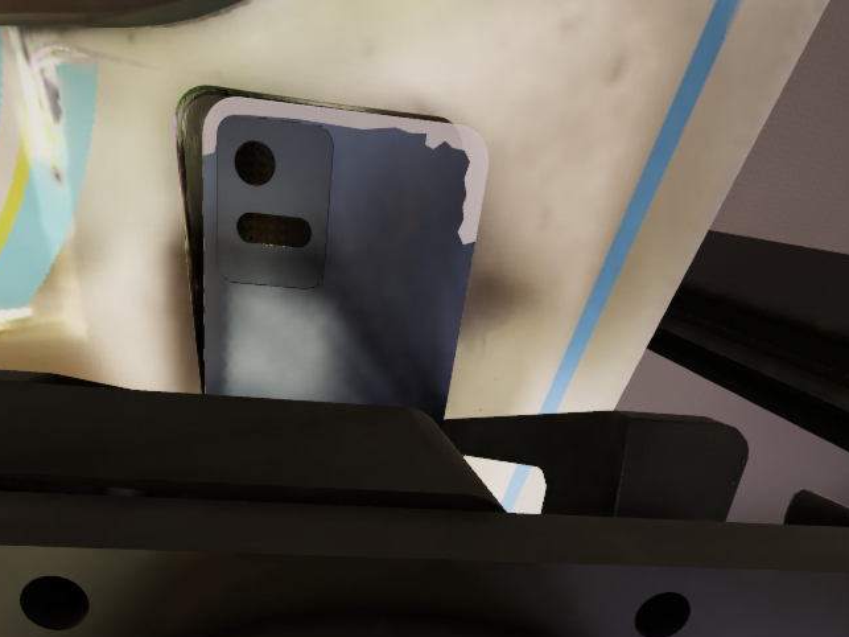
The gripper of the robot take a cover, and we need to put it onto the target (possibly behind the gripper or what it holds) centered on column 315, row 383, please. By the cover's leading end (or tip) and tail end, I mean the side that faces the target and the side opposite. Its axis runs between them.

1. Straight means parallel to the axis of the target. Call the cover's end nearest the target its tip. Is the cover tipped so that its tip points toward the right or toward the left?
Its tip points toward the right.

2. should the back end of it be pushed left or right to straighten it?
right

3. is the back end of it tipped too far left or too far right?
left

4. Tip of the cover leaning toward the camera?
No

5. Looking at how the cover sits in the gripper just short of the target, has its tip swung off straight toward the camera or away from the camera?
Its tip has swung 13° away from the camera.

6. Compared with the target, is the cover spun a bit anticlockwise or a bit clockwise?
clockwise

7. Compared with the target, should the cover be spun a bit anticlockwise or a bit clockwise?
anticlockwise

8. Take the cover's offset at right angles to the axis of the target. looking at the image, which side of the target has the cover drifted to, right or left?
right

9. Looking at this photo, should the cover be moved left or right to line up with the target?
It should be moved left.
